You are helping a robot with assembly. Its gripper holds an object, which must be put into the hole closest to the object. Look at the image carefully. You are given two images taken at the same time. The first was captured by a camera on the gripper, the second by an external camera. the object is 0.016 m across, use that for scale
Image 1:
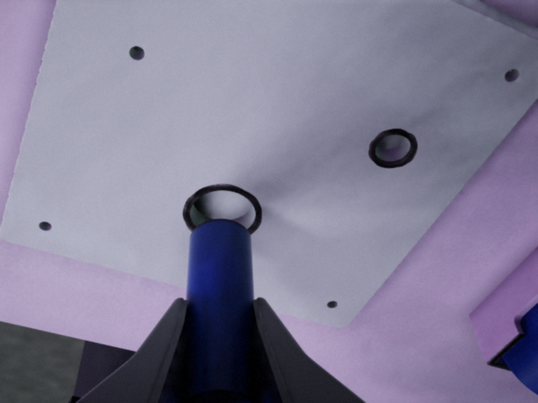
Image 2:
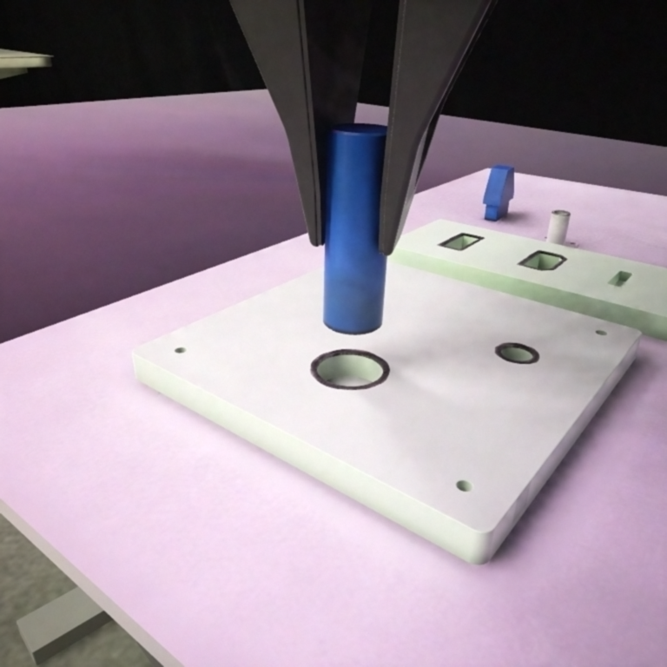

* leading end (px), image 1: (220, 240)
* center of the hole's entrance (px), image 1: (222, 215)
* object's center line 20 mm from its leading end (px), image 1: (220, 299)
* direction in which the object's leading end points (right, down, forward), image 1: [-0.05, -0.65, 0.76]
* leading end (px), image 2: (352, 322)
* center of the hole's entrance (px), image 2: (349, 368)
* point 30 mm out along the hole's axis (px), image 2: (353, 265)
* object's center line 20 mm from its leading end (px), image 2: (356, 251)
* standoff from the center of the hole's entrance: 12.7 mm
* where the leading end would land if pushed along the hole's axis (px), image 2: (351, 363)
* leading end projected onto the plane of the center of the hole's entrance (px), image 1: (221, 207)

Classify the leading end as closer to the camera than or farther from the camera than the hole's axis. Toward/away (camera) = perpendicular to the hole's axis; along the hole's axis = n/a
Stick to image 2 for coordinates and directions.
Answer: farther

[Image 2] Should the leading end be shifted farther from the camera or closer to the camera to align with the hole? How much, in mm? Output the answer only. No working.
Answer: 2.9 mm closer

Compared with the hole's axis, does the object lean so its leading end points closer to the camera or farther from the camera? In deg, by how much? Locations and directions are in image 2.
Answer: 0°

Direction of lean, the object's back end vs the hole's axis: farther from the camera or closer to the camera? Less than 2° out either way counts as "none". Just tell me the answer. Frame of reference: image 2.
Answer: none
